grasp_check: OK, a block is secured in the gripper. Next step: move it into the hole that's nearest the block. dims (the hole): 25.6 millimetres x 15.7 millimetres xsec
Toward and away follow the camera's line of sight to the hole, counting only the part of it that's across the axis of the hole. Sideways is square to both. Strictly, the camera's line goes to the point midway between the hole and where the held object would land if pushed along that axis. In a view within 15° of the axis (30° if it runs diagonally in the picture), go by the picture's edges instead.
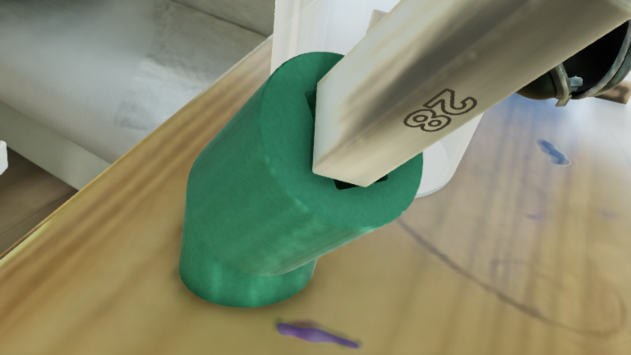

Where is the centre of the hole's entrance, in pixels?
(346, 136)
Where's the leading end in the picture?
(340, 134)
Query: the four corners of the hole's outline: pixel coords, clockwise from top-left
(303, 91), (355, 85), (388, 179), (337, 190)
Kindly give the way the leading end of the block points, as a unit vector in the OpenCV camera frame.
[-0.46, 0.35, 0.81]
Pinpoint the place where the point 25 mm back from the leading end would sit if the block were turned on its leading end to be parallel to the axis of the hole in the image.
(401, 88)
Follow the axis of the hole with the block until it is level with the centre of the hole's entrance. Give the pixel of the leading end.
(337, 137)
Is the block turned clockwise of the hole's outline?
Yes.
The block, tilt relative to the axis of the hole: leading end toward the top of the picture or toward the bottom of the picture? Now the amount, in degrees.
1° down
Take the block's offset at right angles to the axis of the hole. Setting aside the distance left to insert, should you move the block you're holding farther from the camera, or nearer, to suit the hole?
Farther
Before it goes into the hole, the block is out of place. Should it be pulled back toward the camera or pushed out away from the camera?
Pushed out
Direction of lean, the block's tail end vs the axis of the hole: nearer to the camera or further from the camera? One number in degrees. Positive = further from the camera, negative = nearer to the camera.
0
